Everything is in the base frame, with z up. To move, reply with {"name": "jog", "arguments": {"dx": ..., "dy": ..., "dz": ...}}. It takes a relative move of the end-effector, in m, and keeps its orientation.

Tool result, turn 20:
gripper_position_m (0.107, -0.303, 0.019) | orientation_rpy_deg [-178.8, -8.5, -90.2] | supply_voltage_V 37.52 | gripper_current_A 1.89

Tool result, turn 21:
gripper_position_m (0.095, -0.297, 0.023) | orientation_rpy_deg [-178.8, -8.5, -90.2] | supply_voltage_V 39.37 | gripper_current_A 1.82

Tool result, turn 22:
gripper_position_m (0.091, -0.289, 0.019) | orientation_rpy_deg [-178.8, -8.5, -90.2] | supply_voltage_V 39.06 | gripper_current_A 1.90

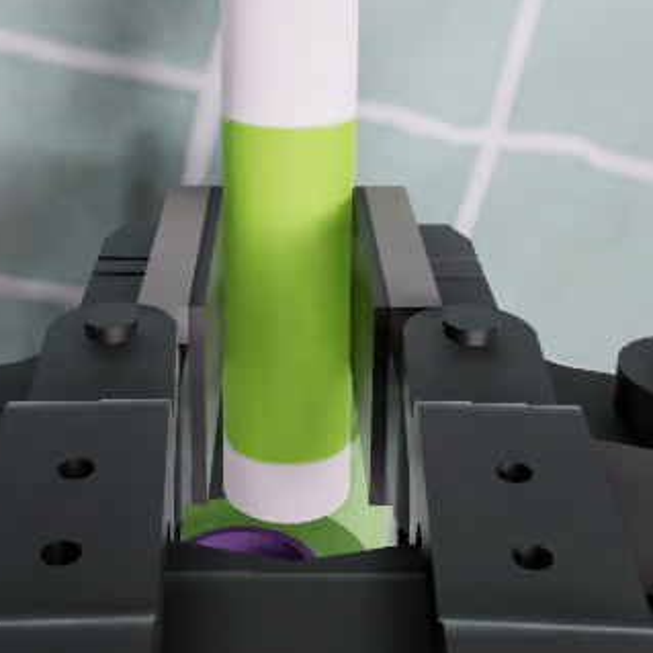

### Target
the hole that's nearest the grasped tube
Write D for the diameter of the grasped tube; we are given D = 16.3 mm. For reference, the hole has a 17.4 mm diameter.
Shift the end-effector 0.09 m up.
{"name": "jog", "arguments": {"dx": 0.000, "dy": 0.000, "dz": 0.090}}
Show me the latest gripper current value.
1.90 A
